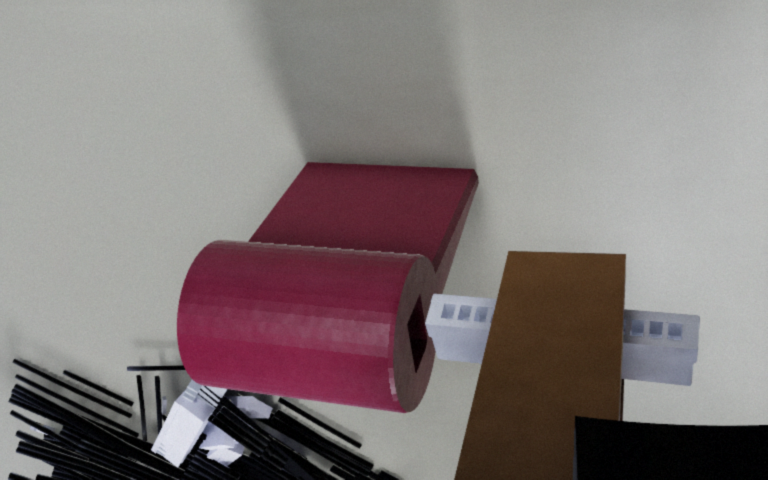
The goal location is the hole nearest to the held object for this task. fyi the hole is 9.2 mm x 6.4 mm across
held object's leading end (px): (433, 326)
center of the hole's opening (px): (417, 333)
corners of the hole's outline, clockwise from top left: (420, 292), (428, 342), (415, 374), (407, 324)
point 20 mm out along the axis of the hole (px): (568, 349)
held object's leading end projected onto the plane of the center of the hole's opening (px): (402, 323)

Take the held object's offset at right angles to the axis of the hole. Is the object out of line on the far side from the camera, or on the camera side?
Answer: On the camera side, 8 mm.

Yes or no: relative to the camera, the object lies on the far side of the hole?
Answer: No

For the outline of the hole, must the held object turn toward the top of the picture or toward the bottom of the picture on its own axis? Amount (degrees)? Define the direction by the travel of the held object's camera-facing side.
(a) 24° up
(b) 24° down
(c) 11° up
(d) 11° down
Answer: c

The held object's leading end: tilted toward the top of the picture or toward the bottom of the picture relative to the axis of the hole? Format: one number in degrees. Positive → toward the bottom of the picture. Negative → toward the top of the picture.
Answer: 0

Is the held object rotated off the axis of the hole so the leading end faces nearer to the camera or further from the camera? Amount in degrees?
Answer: 0°

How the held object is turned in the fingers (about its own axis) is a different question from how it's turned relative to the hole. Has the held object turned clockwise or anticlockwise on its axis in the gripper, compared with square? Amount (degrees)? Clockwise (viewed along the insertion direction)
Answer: anticlockwise, 10°

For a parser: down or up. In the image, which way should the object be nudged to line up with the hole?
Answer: down

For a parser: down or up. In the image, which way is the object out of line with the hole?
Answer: up

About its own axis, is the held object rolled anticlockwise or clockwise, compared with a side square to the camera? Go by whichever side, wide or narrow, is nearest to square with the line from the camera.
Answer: clockwise
